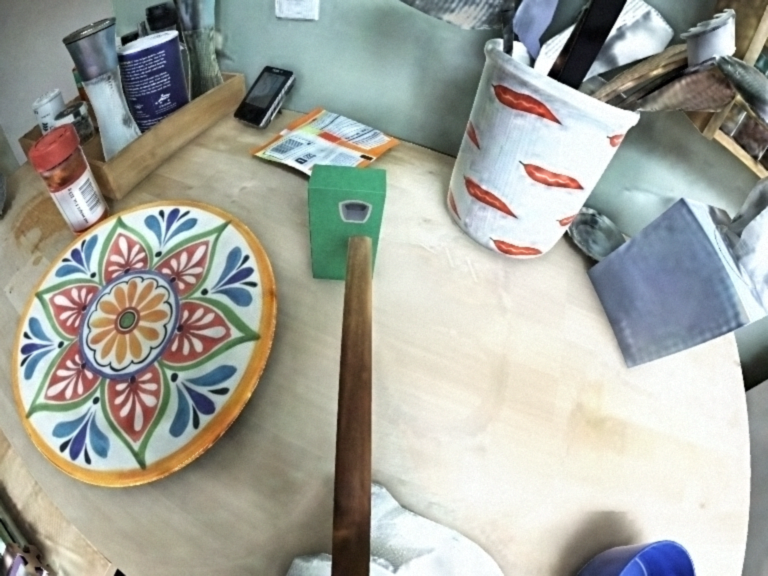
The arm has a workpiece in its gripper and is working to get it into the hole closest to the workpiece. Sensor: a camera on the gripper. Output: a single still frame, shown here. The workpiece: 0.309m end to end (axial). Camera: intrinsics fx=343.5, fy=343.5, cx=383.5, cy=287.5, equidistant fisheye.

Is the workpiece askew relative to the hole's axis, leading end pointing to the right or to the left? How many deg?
left, 1 degree
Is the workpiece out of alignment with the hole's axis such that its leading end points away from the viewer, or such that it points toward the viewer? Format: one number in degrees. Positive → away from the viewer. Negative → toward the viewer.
0
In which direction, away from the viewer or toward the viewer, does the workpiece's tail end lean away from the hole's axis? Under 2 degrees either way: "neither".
neither
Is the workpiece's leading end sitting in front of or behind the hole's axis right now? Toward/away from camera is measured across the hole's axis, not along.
behind
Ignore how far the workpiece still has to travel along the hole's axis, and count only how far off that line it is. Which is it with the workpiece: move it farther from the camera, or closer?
Move it closer to the camera, 7.3 mm.
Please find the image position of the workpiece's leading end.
[360, 241]
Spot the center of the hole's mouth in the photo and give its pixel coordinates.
[354, 211]
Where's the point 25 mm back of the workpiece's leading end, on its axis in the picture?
[358, 272]
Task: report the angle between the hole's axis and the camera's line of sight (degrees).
42 degrees
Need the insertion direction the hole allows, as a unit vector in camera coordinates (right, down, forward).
[0.00, -0.82, 0.58]
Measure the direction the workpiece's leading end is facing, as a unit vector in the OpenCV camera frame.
[-0.01, -0.82, 0.57]
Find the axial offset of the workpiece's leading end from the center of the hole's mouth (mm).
20.0 mm
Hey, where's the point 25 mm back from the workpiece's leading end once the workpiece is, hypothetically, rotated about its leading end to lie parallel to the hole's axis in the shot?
[358, 272]
